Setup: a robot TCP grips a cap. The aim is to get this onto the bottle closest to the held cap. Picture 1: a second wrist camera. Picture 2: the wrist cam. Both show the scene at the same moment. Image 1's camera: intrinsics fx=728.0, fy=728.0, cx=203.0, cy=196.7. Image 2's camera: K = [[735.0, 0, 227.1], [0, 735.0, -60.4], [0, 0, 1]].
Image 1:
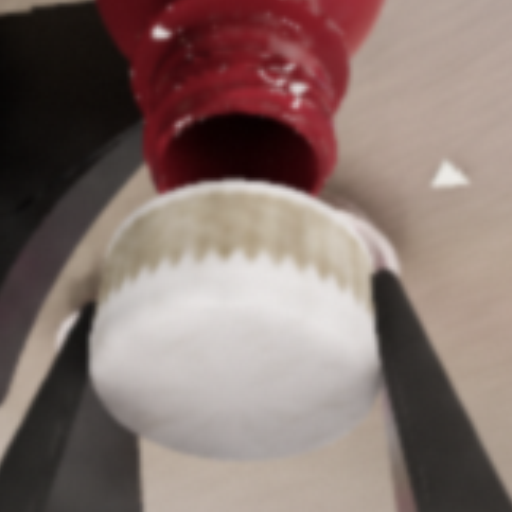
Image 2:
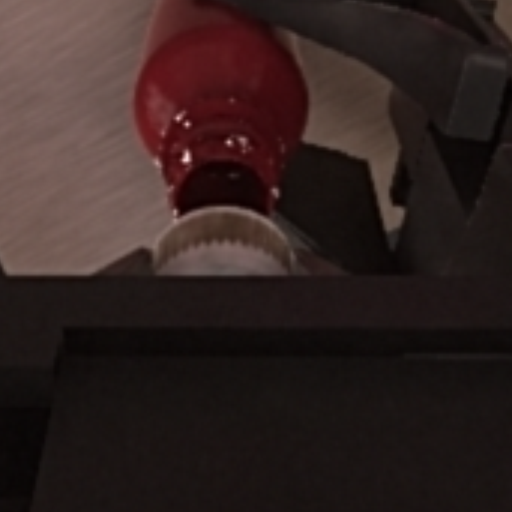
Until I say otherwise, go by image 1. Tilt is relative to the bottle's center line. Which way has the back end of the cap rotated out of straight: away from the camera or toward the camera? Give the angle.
Toward the camera, 5.0°
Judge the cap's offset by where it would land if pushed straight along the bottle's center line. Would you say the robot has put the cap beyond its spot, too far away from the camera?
No
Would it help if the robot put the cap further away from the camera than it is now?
Yes
